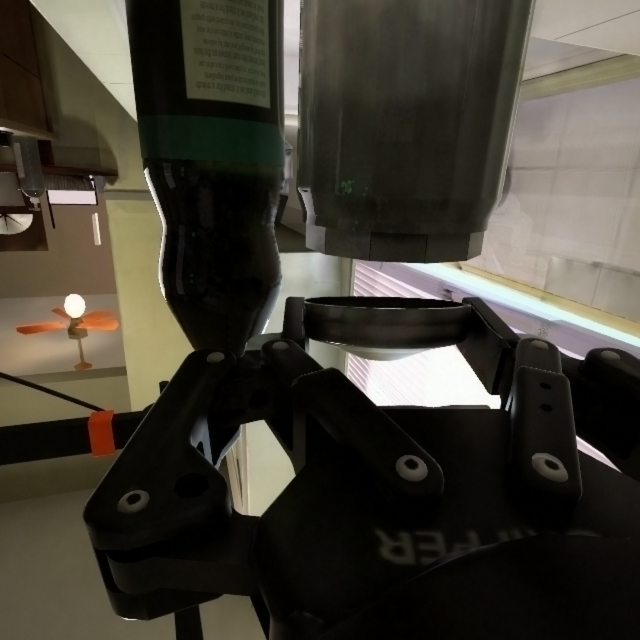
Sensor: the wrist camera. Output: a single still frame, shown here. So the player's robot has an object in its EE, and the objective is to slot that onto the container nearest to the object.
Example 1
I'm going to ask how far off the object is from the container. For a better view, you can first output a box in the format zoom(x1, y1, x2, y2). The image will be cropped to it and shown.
zoom(160, 80, 520, 440)
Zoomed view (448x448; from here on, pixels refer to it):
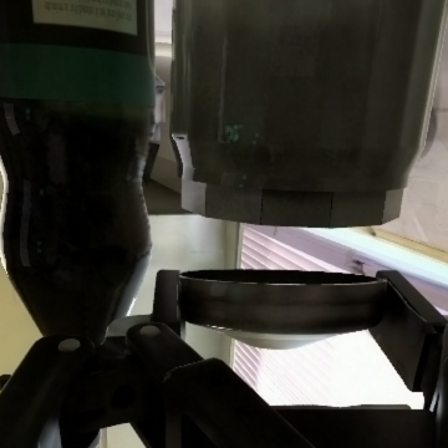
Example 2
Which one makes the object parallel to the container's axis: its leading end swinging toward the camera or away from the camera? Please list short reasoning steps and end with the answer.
Leading end at (276, 275)
20 mm back along its center line: (274, 336)
If it were straight, that would be at (271, 332)
The difference has a component of 4.8 px toward the camera
At about 1.15 px/mm, that's 4.8 / 1.15 = 4.2 mm
Its tail end leans asin(4.2 / 20) = 12° that way, so its leading end points away from the camera
Answer: toward
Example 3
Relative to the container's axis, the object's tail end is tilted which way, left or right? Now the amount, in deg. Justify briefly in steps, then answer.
Leading end at (276, 275)
20 mm back along its center line: (274, 336)
If it were straight, that would be at (271, 332)
The difference has a component of 3.5 px right
At about 3.04 px/mm, that's 3.5 / 3.04 = 1.2 mm
Its tail end leans asin(1.2 / 20) = 3° that way, so its leading end points left
Answer: 3 deg right
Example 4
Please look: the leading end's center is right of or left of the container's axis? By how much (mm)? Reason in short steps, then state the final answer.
Leading end at (276, 275), container at (286, 209)
Gap along the axis ≈ 23.1 mm
Pushed straight on, it lands at (283, 203)
Its miss has a component of 3.4 px left
Scale that way ≈ 3.37 px/mm
Offset = 3.4 / 3.37 = 1.0 mm
Answer: 1.0 mm left
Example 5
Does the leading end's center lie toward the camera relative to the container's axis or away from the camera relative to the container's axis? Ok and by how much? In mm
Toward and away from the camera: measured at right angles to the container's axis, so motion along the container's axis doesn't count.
Hard to tell from this view: probably between 9.0 mm away and 19.0 mm away. I'd look again from closer, or from another side.
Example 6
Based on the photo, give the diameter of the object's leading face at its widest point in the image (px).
215
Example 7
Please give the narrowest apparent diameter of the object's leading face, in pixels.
15
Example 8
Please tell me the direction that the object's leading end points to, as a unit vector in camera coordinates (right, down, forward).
[0.02, -0.99, -0.12]
